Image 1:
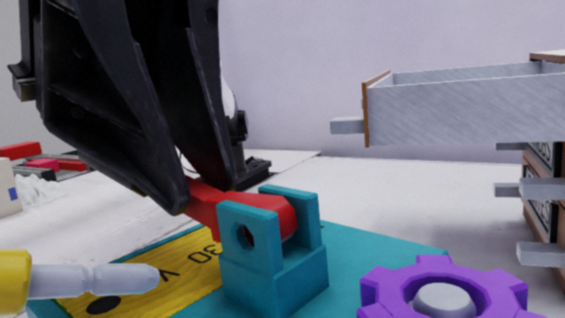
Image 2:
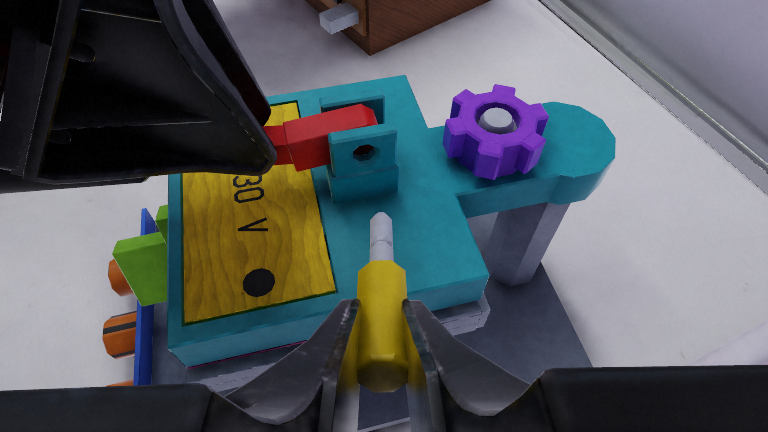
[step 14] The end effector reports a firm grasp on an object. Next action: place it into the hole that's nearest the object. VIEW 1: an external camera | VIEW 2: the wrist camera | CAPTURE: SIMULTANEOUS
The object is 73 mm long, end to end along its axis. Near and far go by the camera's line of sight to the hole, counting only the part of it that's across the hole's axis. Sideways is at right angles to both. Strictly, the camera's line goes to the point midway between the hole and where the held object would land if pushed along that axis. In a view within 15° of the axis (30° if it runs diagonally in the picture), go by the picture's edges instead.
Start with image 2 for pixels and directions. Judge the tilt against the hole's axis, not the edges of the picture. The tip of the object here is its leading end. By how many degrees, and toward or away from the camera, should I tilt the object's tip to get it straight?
22 degrees, toward the camera.
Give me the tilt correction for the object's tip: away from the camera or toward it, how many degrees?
Toward the camera, 22°
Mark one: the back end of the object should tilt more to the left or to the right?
right
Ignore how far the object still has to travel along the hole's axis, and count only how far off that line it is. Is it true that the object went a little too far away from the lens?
No
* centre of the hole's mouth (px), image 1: (242, 239)
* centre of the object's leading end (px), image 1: (157, 277)
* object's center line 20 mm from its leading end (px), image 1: (84, 280)
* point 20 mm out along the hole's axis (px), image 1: (195, 262)
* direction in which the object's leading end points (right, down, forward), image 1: [0.81, 0.14, 0.57]
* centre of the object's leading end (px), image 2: (381, 217)
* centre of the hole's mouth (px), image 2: (365, 155)
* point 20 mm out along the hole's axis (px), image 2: (375, 191)
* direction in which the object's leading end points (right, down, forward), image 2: [-0.01, -0.56, 0.83]
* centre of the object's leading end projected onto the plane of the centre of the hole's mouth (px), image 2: (363, 154)
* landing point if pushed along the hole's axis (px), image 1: (241, 236)
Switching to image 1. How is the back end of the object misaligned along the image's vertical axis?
Tilted up
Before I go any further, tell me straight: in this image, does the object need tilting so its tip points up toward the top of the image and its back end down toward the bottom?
Yes
